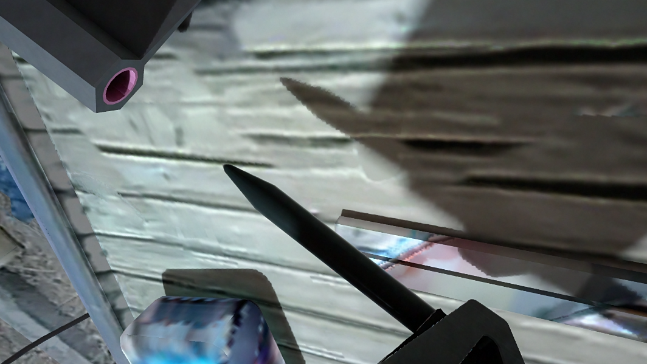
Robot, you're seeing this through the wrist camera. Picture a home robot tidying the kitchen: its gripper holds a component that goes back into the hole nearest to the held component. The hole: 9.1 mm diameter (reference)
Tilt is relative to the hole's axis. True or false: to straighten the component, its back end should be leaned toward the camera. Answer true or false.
false
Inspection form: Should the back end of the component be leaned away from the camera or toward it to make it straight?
The back end should be leaned 9° away from the camera.
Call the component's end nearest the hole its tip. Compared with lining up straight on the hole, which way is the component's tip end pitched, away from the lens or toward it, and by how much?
Away from the lens, 9°
